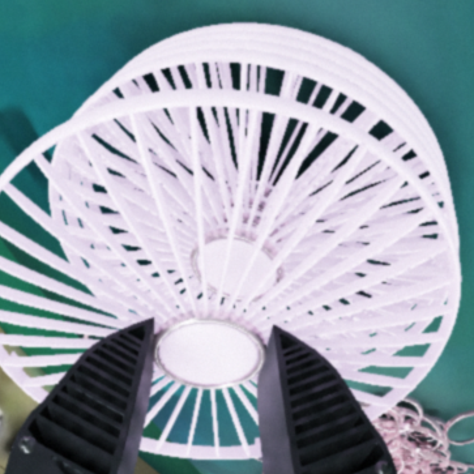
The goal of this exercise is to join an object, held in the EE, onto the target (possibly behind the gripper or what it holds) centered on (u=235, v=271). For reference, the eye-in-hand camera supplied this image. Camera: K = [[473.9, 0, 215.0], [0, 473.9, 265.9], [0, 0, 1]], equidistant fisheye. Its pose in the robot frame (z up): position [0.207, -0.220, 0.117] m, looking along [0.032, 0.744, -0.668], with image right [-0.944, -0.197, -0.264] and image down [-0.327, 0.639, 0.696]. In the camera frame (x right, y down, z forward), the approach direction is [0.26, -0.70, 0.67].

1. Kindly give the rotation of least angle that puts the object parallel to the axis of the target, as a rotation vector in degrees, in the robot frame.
[-8, 12, 0]
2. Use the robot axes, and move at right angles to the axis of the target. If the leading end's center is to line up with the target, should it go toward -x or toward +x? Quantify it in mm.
-x, 2.0 mm
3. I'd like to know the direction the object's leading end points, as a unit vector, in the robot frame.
[0.21, 0.15, -0.97]
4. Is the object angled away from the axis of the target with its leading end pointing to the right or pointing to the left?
Left
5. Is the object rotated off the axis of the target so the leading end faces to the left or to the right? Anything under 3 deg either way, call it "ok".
Left
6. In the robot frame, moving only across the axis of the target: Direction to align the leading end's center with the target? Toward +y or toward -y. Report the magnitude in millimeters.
+y, 1.7 mm
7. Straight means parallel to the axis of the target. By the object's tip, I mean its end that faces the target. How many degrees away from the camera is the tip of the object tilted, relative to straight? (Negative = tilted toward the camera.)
8°
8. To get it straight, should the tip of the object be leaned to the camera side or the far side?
Lean it 8° to the camera side.
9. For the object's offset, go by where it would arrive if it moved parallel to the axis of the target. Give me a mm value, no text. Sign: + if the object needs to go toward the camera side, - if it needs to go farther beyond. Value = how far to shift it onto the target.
-1.7
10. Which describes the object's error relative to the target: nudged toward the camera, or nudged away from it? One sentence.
It's nudged toward the camera.
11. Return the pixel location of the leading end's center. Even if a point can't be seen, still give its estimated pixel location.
(210,325)
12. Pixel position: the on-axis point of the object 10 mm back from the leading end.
(208,351)
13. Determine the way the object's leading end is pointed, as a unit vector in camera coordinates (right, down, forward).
[0.03, -0.65, 0.76]
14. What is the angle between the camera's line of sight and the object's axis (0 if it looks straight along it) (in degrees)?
48 deg
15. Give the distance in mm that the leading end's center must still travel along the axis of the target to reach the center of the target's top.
24.5 mm
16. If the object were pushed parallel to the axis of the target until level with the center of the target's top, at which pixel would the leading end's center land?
(230,266)
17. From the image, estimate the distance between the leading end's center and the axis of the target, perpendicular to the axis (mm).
2.6 mm
